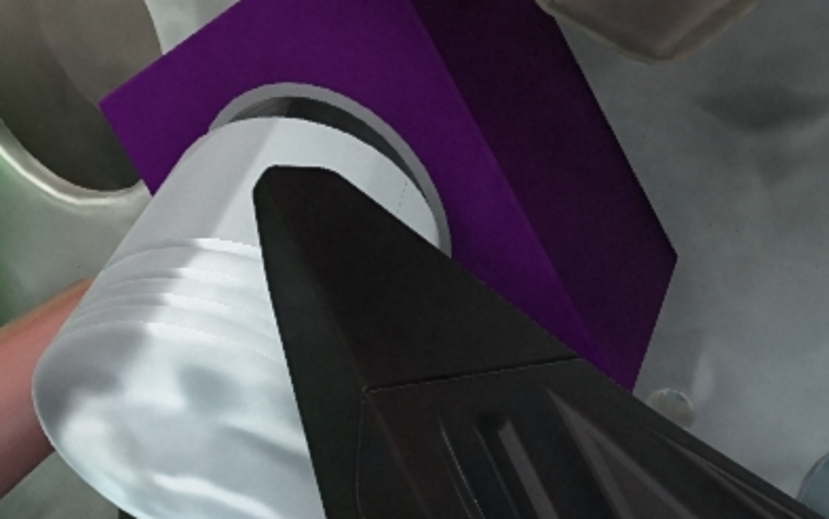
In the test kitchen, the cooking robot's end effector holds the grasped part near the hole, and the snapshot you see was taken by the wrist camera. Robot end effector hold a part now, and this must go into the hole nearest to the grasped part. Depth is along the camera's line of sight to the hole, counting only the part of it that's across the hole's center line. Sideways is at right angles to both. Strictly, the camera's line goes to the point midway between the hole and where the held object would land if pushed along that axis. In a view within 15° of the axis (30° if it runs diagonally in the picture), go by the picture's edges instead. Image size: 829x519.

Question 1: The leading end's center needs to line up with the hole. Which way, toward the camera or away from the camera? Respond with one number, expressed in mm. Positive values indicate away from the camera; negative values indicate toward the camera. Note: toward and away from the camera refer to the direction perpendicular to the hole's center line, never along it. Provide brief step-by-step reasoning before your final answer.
Leading end at [300, 233], hole at [313, 223]
Gap along the axis ≈ 9.0 mm
Pushed straight in, it lands at [329, 209]
Its miss has a component of 21.1 px toward the camera
Scale that way ≈ 4.38 px/mm
Offset = 21.1 / 4.38 = 4.8 mm
=> 4.8

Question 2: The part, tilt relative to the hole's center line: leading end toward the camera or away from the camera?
away

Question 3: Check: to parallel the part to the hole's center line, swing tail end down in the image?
no

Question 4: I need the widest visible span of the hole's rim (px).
269

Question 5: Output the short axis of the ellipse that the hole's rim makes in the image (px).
198

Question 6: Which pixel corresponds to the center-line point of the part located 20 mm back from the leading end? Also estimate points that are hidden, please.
[260, 325]

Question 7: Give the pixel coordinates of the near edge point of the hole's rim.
[398, 152]

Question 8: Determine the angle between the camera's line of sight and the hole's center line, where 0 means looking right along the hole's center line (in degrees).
43
